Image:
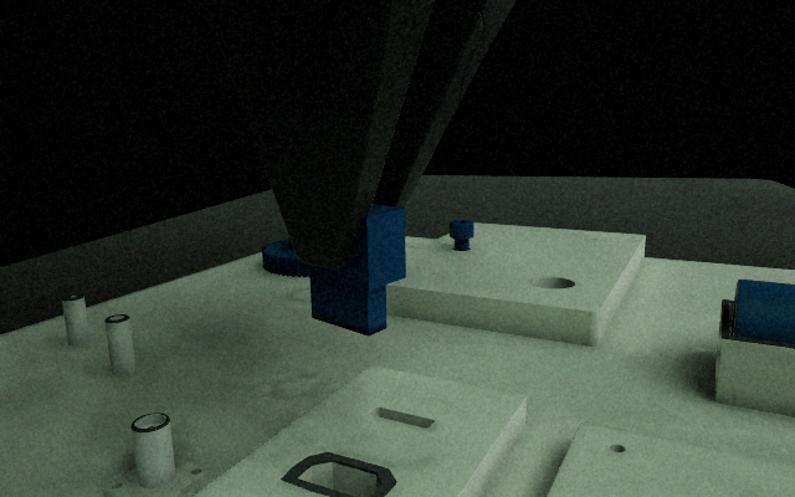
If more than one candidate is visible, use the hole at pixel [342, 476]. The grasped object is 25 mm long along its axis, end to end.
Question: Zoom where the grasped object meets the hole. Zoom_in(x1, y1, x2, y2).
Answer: zoom_in(170, 107, 560, 497)
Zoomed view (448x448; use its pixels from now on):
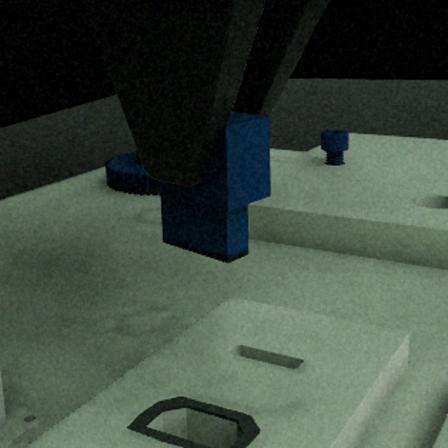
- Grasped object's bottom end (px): x=210, y=245
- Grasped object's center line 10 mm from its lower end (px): x=208, y=195
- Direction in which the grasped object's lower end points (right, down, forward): [0.02, 0.97, 0.24]
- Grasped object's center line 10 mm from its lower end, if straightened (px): x=208, y=195
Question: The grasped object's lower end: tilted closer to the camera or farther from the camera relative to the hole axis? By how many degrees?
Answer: Farther, 1°
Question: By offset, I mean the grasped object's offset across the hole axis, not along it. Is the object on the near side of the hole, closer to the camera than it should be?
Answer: No
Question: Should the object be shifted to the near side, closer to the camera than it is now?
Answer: Yes
